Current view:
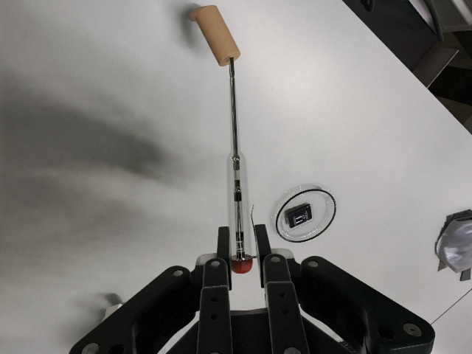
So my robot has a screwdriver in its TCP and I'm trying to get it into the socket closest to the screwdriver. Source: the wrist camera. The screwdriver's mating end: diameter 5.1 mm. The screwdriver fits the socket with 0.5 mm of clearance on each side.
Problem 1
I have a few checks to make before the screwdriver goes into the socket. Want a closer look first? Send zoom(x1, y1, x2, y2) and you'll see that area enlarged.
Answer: zoom(180, 20, 280, 120)
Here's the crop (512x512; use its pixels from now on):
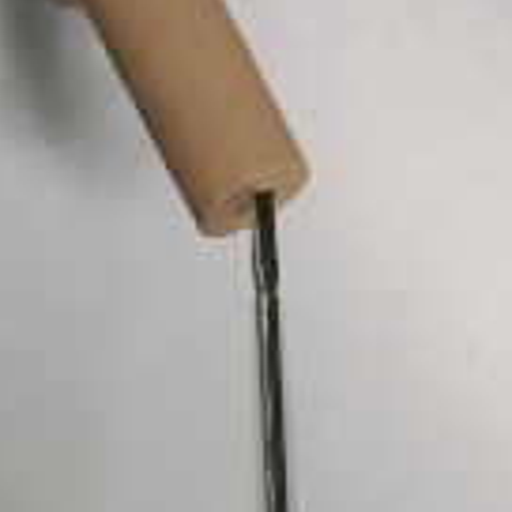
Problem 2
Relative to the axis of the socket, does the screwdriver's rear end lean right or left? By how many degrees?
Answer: Left, 24 degrees
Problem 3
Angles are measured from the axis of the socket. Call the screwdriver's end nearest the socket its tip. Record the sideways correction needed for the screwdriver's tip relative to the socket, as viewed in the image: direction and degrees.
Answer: Left, 24°
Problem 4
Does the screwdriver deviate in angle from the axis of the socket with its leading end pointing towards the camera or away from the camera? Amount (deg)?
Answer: Away, 6 degrees
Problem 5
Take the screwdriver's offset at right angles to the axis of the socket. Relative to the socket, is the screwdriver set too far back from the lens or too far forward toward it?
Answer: Too far forward toward the lens, 8.6 mm.
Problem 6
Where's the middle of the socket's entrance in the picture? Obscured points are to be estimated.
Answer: [255, 202]
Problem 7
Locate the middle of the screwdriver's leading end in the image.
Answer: [261, 192]
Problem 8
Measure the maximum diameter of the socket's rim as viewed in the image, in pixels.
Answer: 47 px
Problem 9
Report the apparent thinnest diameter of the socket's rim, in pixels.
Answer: 15 px
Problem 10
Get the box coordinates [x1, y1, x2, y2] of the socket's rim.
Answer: [235, 189, 276, 216]
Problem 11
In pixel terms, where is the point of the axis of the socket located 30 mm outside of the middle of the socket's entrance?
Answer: [360, 404]
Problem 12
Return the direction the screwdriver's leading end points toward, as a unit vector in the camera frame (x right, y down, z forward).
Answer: [-0.05, -1.00, -0.02]
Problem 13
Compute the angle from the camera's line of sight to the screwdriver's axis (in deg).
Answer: 68 degrees
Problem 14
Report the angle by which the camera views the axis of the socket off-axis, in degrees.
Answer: 72 degrees
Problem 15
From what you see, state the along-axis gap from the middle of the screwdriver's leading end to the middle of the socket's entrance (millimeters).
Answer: 2.0 mm
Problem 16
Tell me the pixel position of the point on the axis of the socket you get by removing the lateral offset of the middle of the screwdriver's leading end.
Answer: [262, 216]
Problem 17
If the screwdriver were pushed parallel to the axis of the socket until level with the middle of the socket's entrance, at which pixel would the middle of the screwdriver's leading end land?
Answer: [254, 178]
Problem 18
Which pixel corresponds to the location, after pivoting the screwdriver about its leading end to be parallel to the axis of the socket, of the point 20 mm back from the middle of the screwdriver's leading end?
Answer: [334, 334]
